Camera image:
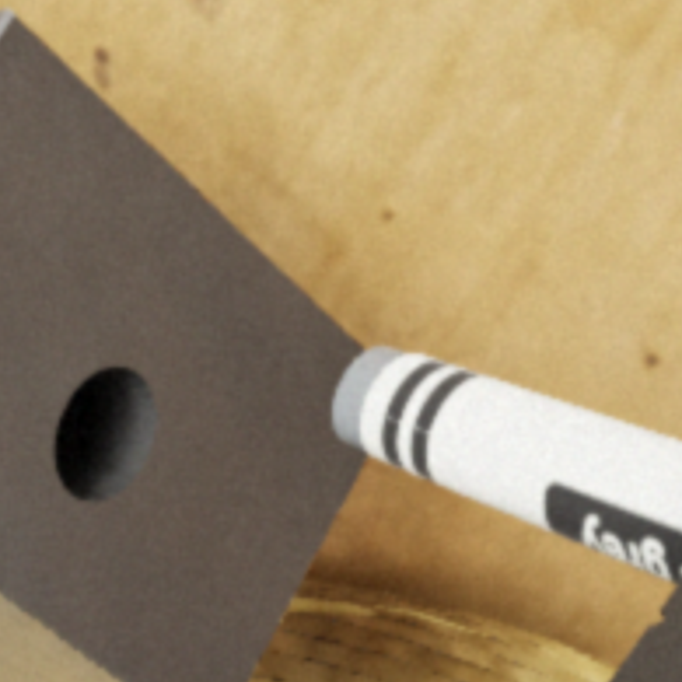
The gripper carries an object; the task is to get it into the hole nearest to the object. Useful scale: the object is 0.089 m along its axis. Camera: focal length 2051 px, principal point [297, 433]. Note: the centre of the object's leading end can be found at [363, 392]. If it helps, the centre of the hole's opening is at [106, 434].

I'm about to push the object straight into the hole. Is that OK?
Not yet. Tilt the object's rear end 11° toward the top of the picture and 6° further from the camera, pivoting on its leading end. Move the object 4 mm toward the bottom of the picture and 5 mm nearer to the camera. Then guide it straight in.
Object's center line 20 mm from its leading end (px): [521, 451]
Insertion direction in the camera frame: [-0.63, -0.04, 0.78]
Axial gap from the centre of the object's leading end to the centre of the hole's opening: 27 mm
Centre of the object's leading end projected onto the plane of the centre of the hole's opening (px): [159, 385]
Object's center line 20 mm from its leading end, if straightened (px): [549, 399]
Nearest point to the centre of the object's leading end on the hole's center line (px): [306, 448]
